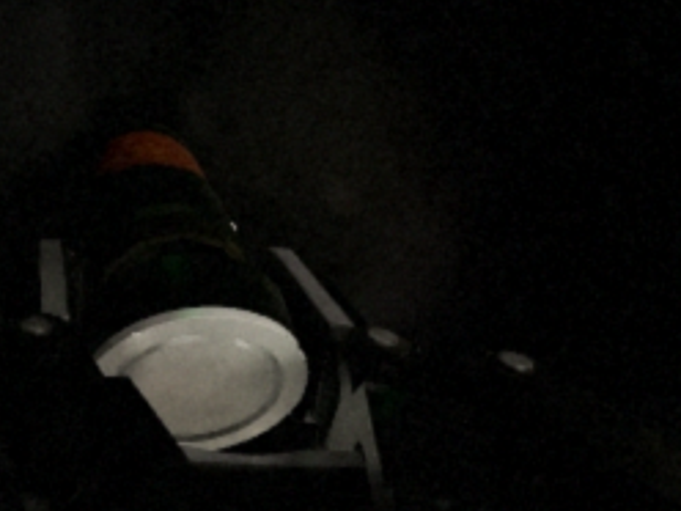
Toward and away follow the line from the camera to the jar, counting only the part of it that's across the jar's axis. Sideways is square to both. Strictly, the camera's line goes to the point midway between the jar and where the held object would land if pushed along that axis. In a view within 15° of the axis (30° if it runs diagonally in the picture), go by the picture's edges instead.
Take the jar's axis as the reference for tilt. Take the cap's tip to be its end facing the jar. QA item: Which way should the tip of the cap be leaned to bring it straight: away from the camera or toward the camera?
The tip should be leaned 15° away from the camera.

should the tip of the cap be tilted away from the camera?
yes

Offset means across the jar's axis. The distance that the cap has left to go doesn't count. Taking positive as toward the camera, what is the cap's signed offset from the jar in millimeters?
+6.9 mm

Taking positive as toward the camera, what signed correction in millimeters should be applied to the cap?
-6.9 mm
